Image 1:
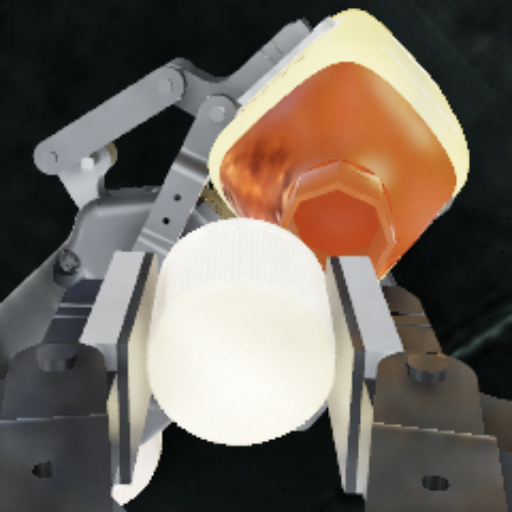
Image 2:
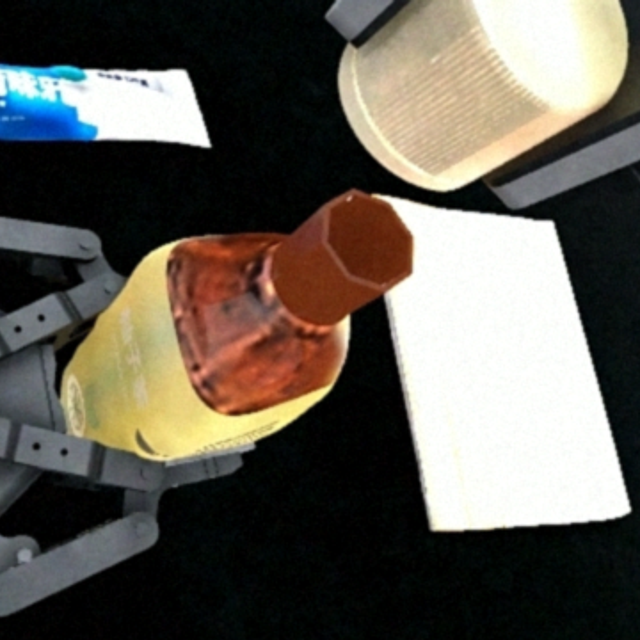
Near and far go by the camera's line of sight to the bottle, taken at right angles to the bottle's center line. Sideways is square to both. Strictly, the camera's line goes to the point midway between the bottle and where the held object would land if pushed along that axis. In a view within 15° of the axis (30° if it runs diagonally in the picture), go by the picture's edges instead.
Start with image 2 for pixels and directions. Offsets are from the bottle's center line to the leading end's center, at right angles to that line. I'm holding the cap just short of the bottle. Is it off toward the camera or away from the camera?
It's off toward the camera.
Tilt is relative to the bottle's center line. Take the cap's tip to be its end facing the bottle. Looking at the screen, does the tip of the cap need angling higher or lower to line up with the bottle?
Lower
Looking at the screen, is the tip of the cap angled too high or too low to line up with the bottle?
Too high
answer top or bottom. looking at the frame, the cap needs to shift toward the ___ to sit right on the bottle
bottom
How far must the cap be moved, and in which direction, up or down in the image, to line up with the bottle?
14.6 mm down
